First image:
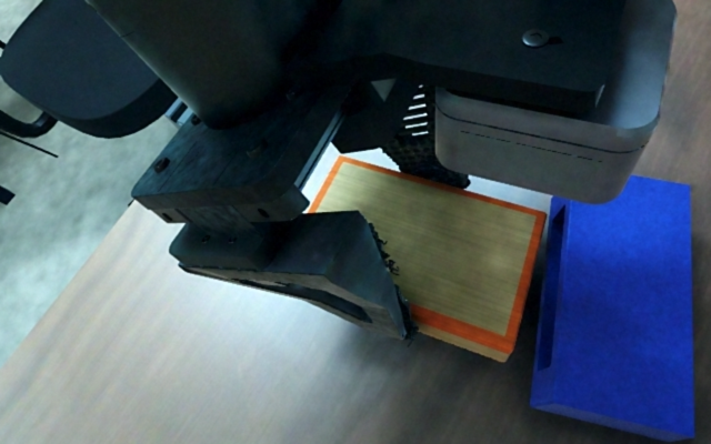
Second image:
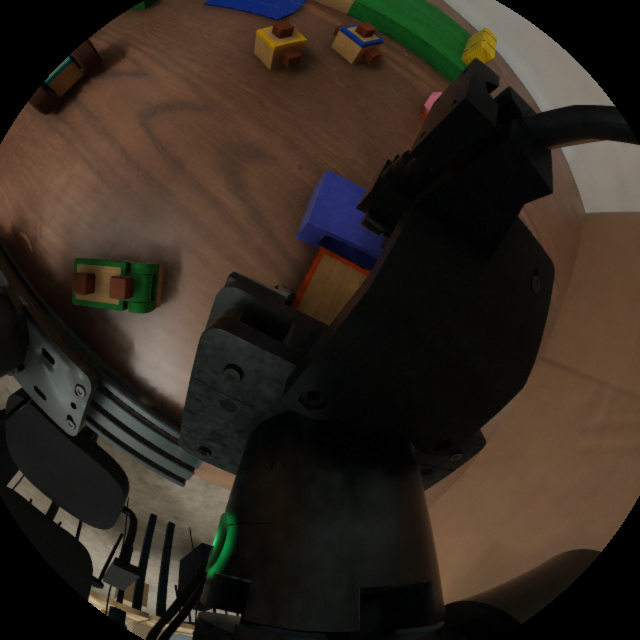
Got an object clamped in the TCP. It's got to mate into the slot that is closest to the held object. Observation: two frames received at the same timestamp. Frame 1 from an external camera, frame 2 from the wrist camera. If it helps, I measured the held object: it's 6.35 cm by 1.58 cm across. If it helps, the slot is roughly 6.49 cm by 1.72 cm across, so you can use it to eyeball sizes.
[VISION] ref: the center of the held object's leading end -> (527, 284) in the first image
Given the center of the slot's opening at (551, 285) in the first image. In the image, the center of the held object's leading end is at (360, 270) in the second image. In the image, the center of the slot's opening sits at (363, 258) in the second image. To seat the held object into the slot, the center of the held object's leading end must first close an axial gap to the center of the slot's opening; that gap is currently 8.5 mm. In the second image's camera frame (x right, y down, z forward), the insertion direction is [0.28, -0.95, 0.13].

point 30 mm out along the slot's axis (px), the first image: (474, 269)
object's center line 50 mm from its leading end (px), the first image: (408, 246)
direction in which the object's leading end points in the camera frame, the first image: [0.92, 0.29, -0.26]
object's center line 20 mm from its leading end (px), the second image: (348, 296)
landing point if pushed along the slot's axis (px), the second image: (363, 259)
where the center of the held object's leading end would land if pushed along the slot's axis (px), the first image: (549, 289)
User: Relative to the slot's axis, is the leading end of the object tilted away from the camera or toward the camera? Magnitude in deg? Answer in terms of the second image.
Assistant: toward, 1°
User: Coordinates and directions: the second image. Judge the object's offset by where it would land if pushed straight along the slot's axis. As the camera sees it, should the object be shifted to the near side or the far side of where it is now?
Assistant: the near side
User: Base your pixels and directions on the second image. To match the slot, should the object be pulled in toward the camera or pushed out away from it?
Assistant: Pulled in
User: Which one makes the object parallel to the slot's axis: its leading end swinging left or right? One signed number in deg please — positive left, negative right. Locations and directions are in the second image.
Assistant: 9
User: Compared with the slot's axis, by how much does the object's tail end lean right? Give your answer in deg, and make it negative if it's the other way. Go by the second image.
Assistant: -9
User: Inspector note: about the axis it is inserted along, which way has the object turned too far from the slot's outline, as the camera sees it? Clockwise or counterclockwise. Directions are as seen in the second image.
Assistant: counterclockwise
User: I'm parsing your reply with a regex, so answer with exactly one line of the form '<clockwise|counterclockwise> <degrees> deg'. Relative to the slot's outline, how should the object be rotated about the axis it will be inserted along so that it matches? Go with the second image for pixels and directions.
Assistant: clockwise 10 deg
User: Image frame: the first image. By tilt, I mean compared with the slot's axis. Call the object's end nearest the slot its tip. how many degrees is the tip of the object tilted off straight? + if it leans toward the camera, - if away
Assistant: +7°
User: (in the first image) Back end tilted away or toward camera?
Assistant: away
